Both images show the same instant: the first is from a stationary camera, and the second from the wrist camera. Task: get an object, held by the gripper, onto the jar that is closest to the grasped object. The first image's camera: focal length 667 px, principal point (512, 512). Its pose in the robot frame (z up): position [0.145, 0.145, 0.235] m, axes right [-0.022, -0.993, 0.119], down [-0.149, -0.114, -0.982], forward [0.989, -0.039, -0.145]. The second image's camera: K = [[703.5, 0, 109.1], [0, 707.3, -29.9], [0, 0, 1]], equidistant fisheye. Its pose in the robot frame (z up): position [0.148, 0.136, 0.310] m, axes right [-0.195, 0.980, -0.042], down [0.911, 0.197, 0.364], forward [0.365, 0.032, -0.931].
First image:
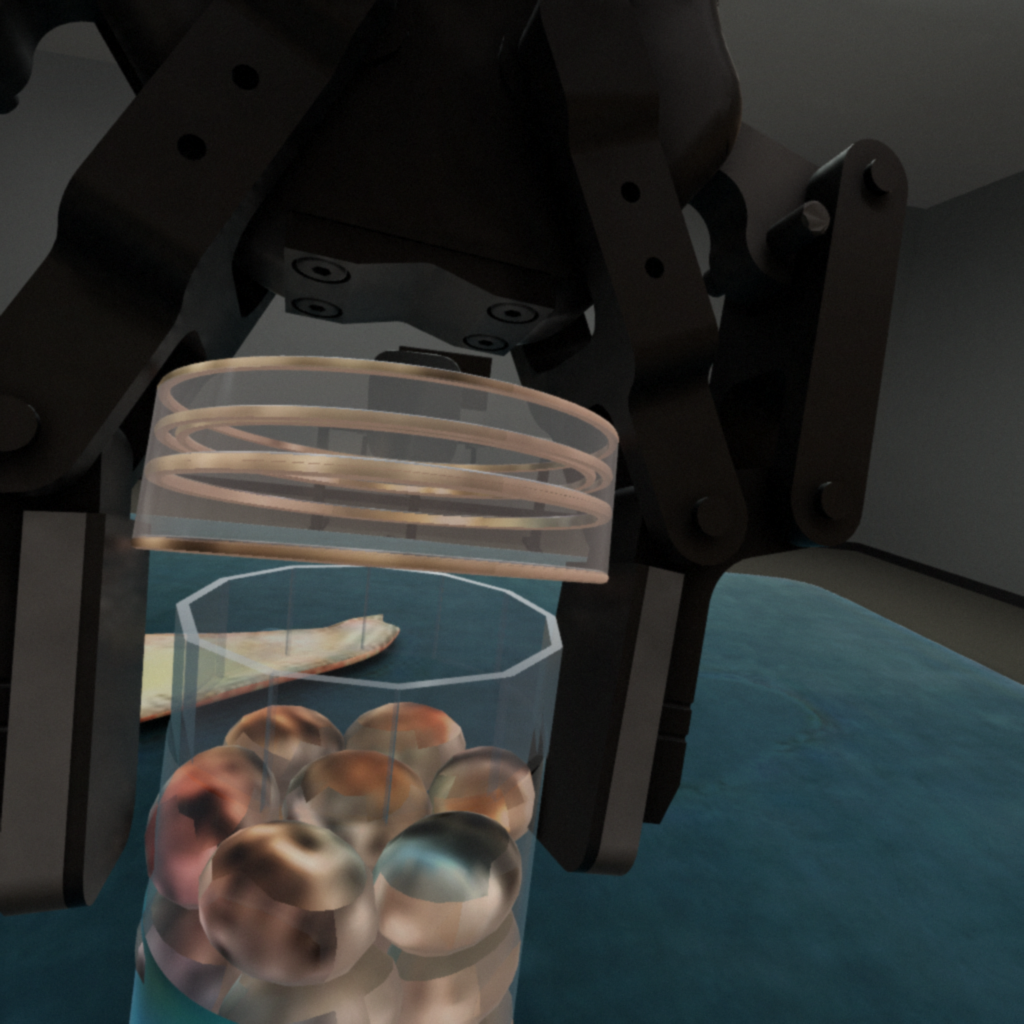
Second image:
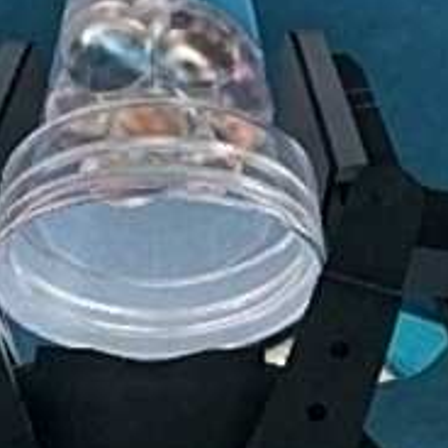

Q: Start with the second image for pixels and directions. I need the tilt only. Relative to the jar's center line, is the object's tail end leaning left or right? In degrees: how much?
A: Left, 1 degree
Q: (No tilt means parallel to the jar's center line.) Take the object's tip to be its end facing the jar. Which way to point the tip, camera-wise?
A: Away from the camera.
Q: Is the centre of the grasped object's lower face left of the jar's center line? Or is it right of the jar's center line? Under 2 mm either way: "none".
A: none
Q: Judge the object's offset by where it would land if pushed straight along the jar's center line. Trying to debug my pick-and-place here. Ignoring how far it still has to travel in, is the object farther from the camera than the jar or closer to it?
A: Closer
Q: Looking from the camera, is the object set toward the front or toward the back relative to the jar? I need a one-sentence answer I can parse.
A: It is set toward the front.
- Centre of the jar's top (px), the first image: (380, 610)
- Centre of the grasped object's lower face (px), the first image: (384, 567)
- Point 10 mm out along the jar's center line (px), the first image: (387, 536)
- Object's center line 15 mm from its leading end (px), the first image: (395, 447)
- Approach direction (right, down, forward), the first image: [-0.12, 0.98, 0.15]
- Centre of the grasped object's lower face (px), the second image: (158, 204)
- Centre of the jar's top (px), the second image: (155, 199)
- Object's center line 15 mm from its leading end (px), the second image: (158, 278)
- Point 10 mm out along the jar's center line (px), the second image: (155, 235)
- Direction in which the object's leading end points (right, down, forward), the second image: [0.05, -0.58, 0.81]
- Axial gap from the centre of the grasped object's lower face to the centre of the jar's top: 7.1 mm
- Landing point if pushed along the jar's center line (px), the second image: (158, 179)
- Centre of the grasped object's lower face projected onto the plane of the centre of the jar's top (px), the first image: (378, 622)
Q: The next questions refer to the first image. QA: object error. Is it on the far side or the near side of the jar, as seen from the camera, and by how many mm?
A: Near side, 4.7 mm
